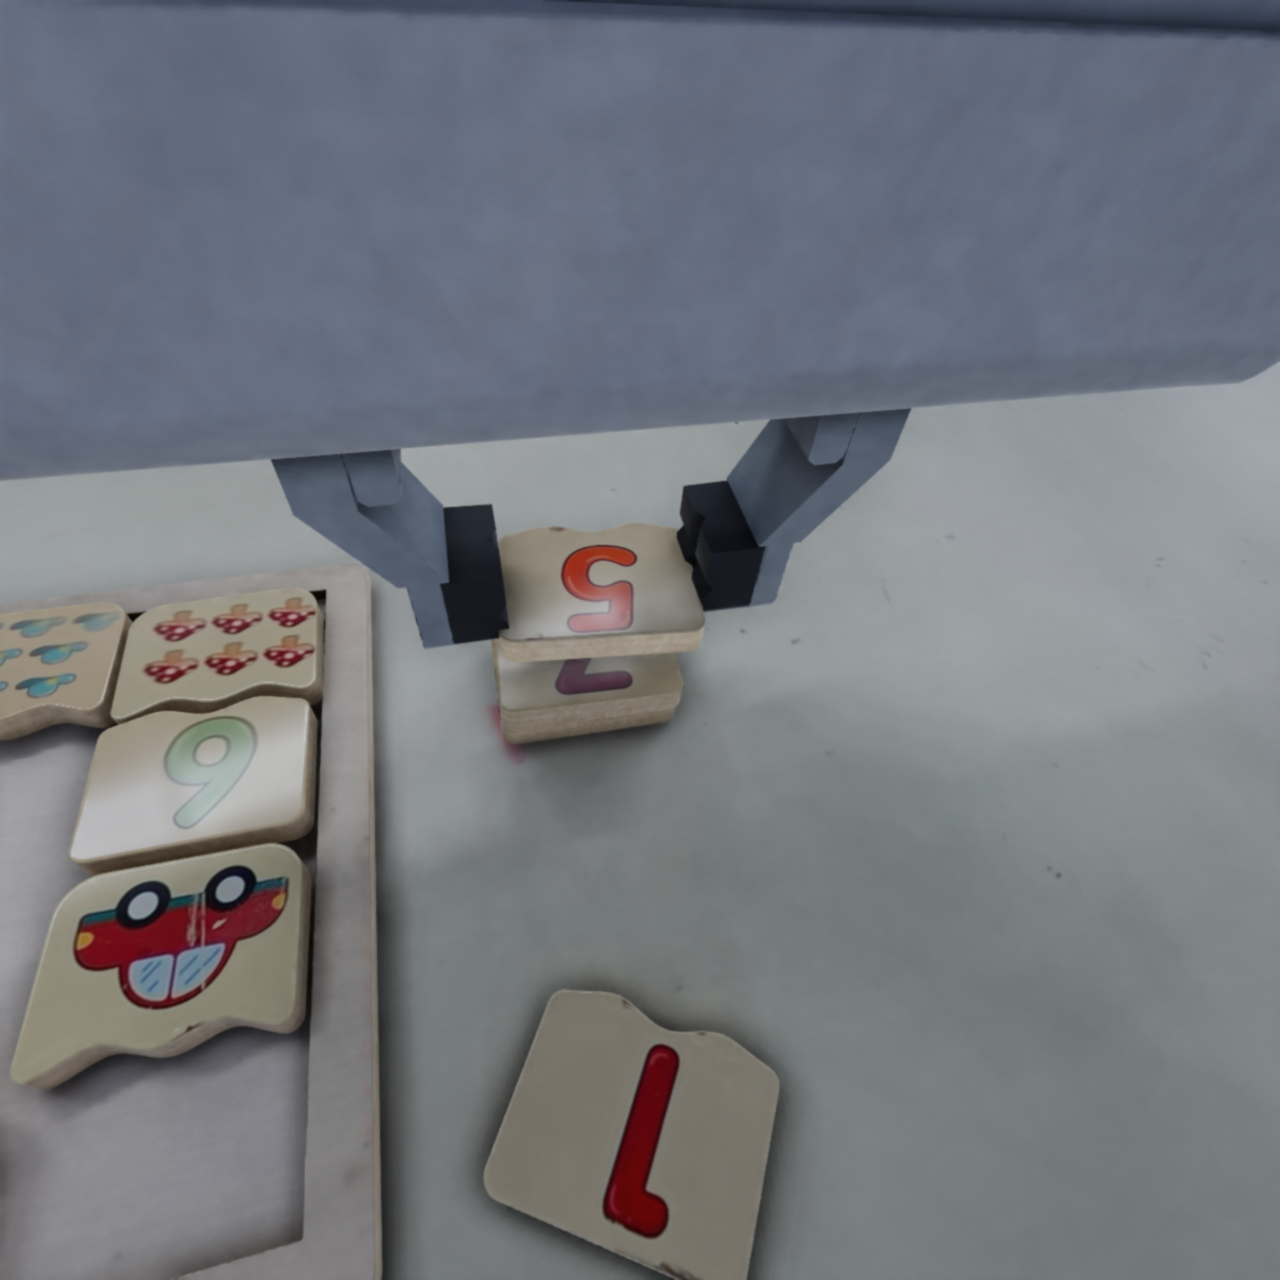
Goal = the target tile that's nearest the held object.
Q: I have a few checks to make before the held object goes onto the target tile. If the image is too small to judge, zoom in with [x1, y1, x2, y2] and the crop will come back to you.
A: [400, 380, 790, 770]
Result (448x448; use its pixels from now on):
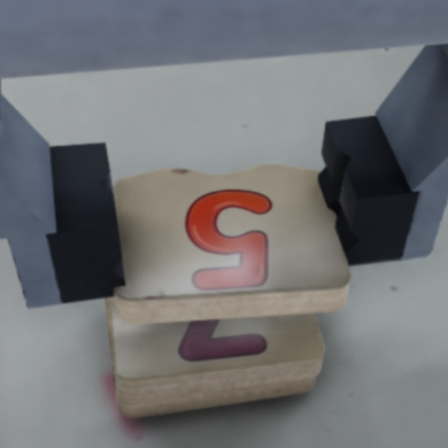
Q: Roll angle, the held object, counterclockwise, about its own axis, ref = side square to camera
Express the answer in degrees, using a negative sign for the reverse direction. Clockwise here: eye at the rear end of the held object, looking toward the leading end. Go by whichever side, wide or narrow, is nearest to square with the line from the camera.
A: 6.3
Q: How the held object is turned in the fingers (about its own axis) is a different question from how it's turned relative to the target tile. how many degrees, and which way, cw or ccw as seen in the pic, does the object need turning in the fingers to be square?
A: 5.4° ccw
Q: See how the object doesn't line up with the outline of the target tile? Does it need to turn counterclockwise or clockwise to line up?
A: counterclockwise
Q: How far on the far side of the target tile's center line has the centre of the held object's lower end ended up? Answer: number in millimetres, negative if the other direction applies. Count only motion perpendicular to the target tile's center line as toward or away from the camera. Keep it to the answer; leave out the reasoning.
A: 0.5
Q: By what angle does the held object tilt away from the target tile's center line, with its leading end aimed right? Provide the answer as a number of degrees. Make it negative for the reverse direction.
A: 0.2
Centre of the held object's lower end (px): (226, 250)
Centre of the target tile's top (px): (211, 304)
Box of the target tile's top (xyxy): [104, 241, 323, 382]
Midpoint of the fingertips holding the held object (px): (227, 256)
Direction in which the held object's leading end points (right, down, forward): [-0.06, 0.63, 0.78]
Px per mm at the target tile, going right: 5.7
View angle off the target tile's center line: 39.2°
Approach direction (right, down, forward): [-0.07, 0.64, 0.77]
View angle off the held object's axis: 42.3°
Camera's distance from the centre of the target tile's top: 14.4 cm
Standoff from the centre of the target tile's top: 13.4 mm
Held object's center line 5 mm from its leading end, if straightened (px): (227, 229)
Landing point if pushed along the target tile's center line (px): (225, 302)
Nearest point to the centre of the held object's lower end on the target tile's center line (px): (212, 252)
